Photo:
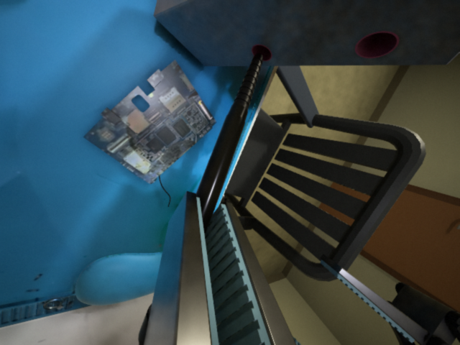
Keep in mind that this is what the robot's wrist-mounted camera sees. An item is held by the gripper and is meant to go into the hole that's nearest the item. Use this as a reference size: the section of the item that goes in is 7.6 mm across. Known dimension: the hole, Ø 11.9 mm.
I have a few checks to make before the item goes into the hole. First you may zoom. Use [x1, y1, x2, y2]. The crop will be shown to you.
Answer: [210, 0, 310, 100]
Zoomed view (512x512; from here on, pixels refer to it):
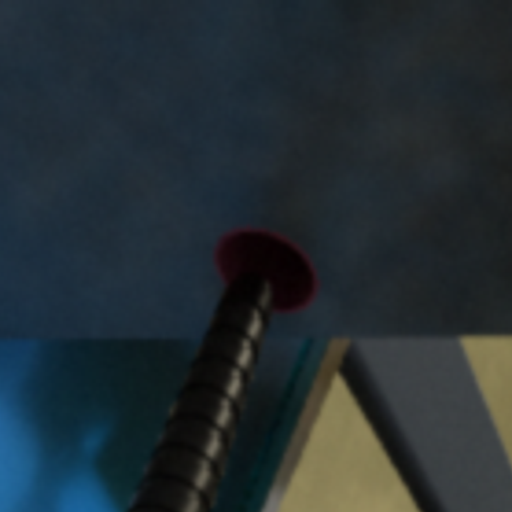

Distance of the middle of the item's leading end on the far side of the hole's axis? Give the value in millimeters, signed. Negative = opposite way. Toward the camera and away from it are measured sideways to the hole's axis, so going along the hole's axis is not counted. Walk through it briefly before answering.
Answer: Leading end at (251, 292), hole at (265, 273)
Gap along the axis ≈ 1.2 mm
Pushed straight in, it lands at (255, 281)
Its miss has a component of 11.7 px away from the camera
Scale that way ≈ 5.69 px/mm
Offset = 11.7 / 5.69 = 2.1 mm
Answer: +2.1

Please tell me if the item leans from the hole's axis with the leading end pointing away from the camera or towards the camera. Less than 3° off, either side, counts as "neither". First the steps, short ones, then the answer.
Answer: If it were straight, the item would be seen about 60° from end-on
It's seen about 45° from end-on
Its tail end leans 60 - 45 = 15° towards the camera, so its leading end points away from the camera
Answer: Away
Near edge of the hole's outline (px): (279, 238)
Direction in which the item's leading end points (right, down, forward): [0.34, -0.94, 0.08]
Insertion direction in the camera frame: [0.37, -0.91, -0.19]
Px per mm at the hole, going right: 8.6
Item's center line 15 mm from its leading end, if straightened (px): (202, 421)
